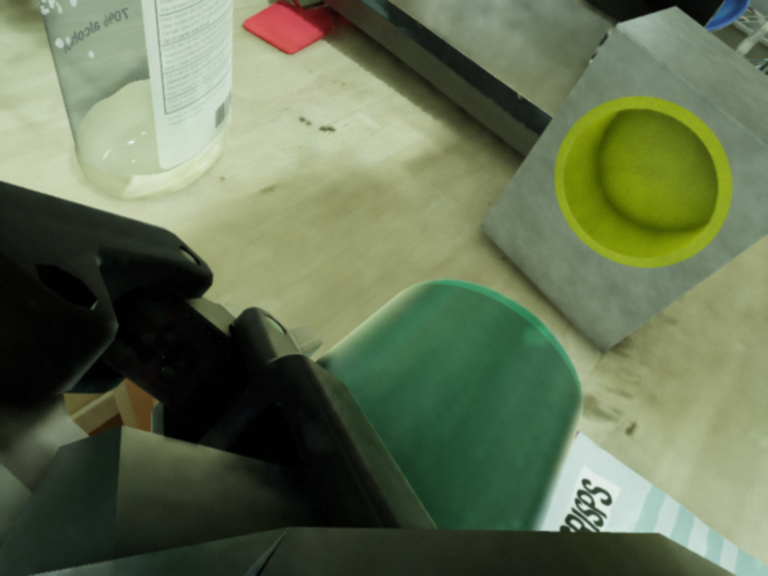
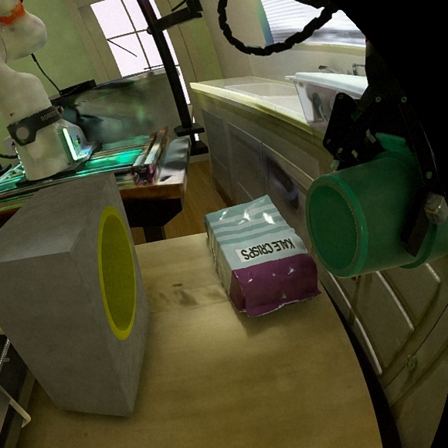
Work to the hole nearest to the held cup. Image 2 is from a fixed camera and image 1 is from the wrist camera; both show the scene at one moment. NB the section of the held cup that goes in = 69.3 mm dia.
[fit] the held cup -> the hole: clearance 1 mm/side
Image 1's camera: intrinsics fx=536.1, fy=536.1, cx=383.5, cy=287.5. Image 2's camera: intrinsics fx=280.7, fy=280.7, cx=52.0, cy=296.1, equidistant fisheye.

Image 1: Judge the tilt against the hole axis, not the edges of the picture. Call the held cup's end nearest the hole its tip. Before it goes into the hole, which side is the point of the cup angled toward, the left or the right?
It's angled toward the left.

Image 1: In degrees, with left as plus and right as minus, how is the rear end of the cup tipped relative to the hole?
-12°

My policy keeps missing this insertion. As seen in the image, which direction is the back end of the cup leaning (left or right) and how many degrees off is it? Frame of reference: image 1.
Right, 12 degrees

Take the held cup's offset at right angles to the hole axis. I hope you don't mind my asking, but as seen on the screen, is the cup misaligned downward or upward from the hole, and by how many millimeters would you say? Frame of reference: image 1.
Downward, 2 mm

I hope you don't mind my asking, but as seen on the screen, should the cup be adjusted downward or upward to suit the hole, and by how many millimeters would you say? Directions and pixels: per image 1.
Upward, 2 mm

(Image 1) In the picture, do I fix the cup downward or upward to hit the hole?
Fix it upward in the picture.

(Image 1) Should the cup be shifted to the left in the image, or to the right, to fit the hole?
It should be shifted to the left.

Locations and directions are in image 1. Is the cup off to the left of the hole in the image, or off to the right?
It's off to the right.

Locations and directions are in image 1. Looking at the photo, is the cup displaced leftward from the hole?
No

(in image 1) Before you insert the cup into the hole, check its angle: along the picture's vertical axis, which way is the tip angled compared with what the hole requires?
Up

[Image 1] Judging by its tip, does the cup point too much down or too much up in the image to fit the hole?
up

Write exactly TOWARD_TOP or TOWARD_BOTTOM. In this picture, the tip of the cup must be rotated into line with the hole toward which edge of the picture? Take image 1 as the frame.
TOWARD_BOTTOM
